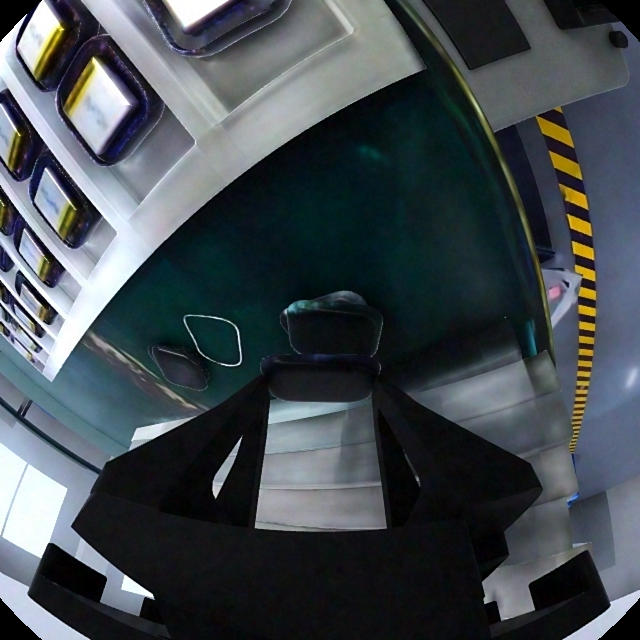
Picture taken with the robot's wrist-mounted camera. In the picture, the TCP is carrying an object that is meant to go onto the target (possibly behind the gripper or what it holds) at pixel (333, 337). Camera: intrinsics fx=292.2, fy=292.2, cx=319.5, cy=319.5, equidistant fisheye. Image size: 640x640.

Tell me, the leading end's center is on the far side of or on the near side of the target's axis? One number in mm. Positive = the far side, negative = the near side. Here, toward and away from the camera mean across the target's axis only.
-6

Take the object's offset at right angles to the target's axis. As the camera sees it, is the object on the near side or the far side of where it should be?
the near side

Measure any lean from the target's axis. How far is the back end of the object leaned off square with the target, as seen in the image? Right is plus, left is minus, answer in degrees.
7°

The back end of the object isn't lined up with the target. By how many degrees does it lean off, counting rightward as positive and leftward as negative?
+7°

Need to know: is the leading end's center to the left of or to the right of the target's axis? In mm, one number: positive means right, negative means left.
-3

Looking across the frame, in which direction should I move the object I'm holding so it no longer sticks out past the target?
To the right.

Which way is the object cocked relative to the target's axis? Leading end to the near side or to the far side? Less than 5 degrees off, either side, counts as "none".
near side

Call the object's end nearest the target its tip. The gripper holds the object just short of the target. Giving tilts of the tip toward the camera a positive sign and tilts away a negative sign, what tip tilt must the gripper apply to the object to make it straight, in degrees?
-7°

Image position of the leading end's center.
(320, 379)

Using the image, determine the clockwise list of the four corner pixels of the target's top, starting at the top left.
(286, 307), (381, 315), (372, 363), (292, 356)

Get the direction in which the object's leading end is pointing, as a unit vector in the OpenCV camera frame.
[0.03, -0.78, 0.62]

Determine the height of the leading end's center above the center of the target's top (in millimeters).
29

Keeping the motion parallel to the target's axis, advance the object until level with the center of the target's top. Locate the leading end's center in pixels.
(328, 328)
